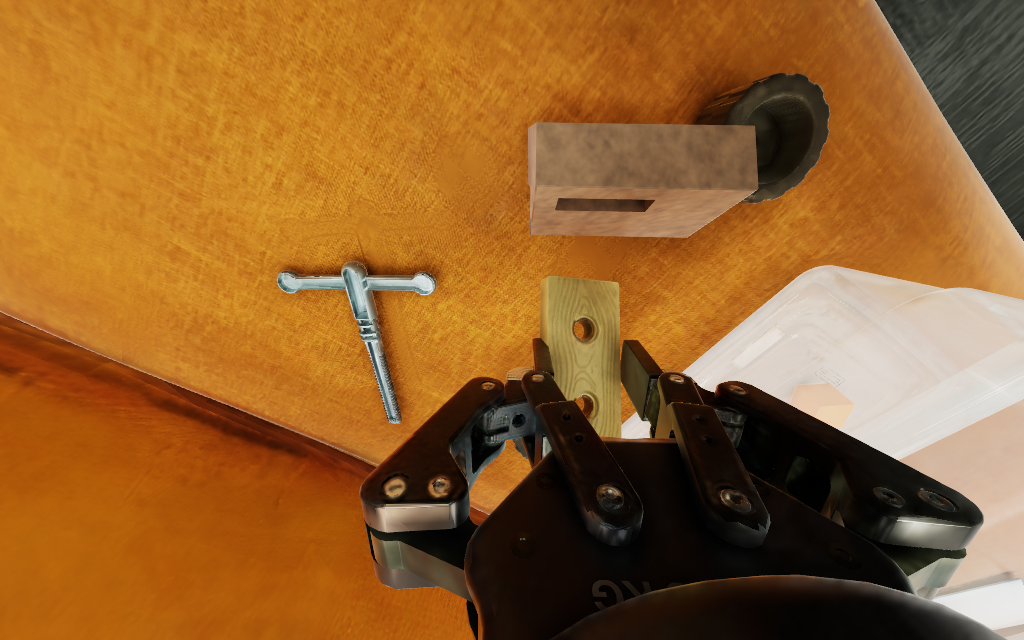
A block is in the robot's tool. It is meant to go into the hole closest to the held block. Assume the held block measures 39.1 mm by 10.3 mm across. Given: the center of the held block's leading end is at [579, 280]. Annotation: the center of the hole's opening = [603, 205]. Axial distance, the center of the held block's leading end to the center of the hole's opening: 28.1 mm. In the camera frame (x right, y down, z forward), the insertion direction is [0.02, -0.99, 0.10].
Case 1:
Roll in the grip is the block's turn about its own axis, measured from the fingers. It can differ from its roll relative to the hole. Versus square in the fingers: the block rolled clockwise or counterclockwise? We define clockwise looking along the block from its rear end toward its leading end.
clockwise

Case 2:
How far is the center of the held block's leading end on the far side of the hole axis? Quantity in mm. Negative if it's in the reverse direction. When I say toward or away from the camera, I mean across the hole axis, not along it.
24.0

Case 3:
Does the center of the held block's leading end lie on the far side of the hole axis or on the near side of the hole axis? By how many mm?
24.0 mm to the far side

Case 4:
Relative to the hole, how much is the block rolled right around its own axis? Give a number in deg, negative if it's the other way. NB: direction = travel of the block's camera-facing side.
17

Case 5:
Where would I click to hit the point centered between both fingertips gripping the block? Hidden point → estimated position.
[581, 357]

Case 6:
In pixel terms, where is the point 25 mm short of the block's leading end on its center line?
[580, 330]

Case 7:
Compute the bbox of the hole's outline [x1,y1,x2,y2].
[554, 198, 655, 212]

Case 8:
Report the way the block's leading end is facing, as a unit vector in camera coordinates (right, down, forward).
[0.02, -0.99, 0.12]

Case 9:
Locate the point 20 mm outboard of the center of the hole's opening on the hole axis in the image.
[603, 249]

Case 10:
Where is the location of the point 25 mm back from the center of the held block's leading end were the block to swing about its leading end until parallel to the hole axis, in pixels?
[579, 330]

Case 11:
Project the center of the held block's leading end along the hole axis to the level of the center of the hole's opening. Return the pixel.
[580, 227]
